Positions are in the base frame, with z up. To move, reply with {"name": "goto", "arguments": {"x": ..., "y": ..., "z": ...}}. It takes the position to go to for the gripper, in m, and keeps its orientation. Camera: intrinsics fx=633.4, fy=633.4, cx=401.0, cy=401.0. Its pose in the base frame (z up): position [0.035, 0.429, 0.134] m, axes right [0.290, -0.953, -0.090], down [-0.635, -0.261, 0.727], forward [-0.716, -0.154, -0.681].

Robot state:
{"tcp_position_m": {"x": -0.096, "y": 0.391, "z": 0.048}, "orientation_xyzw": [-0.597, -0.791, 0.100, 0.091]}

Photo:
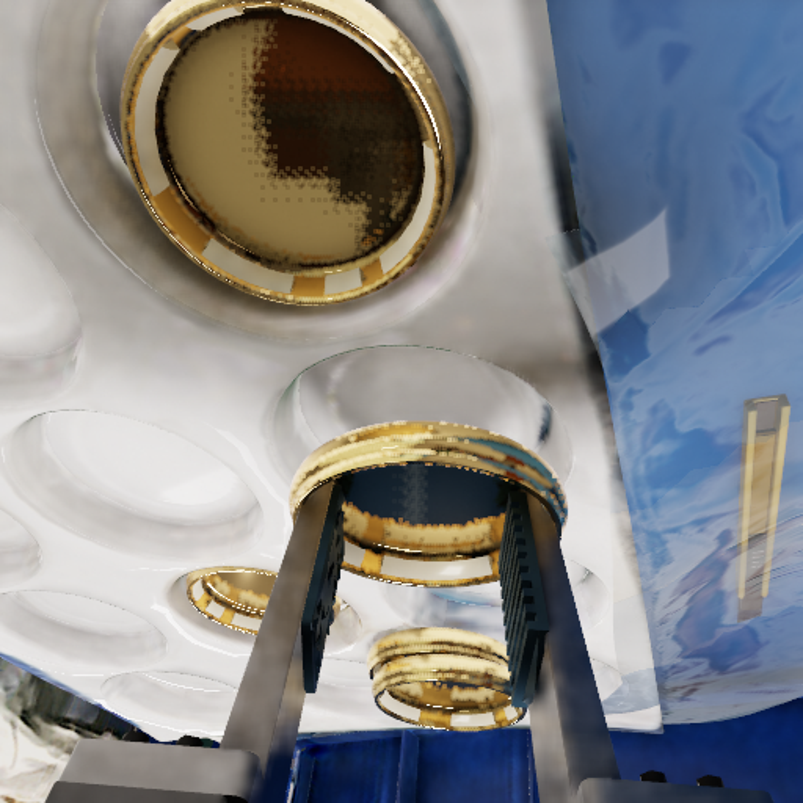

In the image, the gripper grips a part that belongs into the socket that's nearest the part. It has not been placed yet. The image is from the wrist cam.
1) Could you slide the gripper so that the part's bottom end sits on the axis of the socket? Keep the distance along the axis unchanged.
{"name": "goto", "arguments": {"x": -0.106, "y": 0.392, "z": 0.048}}
